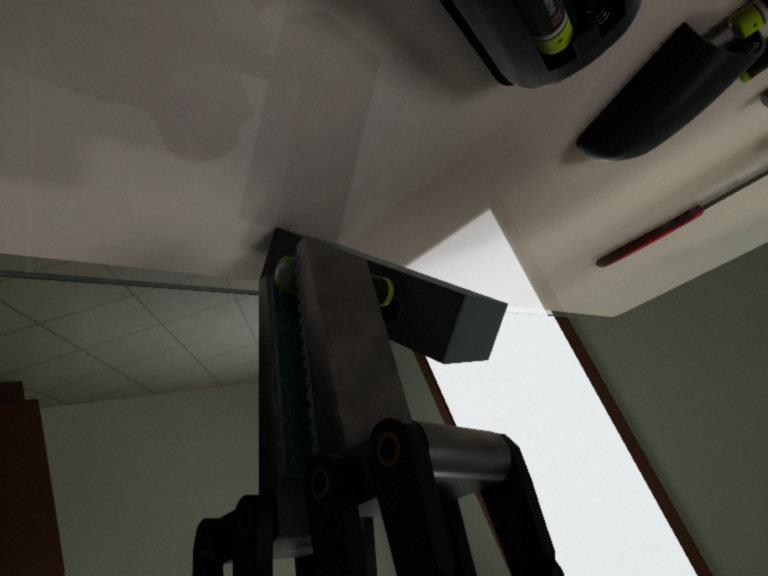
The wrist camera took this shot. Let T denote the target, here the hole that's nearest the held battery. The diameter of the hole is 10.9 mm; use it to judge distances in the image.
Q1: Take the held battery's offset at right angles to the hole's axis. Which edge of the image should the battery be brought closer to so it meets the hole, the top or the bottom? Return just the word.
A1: bottom
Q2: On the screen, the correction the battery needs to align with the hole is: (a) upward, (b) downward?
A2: (b) downward
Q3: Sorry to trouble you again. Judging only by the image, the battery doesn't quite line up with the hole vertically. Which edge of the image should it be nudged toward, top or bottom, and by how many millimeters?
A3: Bottom, 6.0 mm
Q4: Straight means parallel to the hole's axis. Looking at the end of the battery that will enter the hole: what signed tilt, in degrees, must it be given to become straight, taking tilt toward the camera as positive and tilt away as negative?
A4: -12°
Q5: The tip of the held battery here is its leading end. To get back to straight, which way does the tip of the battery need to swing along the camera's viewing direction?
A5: Away from the camera
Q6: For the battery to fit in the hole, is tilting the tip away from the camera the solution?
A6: Yes
